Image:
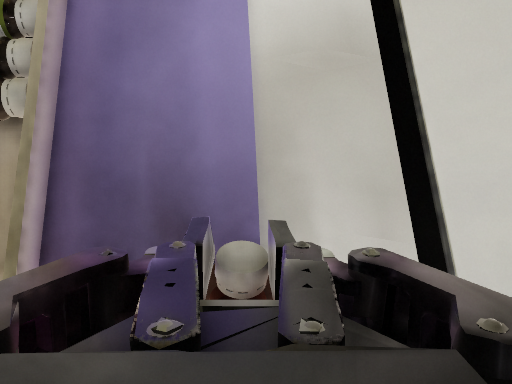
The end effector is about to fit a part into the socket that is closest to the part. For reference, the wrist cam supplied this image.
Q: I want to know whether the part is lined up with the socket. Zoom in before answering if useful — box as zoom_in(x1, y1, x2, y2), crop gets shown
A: zoom_in(180, 260, 290, 370)
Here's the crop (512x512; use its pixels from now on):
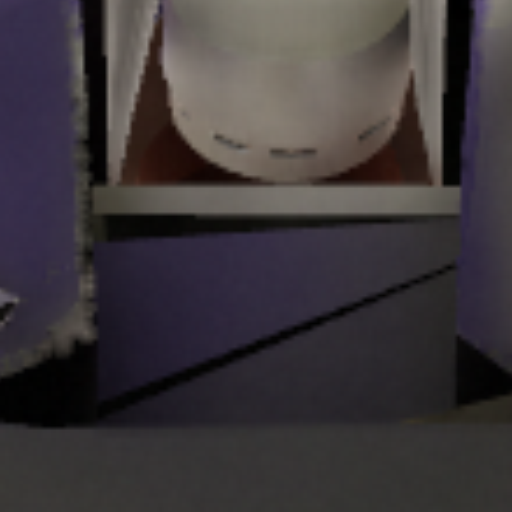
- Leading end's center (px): (286, 100)
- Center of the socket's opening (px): (270, 180)
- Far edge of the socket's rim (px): (272, 88)
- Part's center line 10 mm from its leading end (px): (289, 12)
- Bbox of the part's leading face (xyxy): [170, 24, 401, 182]
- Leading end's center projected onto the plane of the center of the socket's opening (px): (285, 121)
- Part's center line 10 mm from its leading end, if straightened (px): (288, 14)
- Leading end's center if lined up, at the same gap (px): (270, 159)
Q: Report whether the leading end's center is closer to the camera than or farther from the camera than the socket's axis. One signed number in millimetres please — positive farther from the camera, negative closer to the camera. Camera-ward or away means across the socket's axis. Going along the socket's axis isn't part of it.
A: 7.3
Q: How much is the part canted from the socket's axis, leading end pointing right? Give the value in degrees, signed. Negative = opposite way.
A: 0
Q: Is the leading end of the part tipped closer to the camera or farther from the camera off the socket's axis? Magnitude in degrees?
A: 1° closer
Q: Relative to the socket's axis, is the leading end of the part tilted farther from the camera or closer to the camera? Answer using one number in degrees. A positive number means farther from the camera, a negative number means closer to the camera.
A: -1
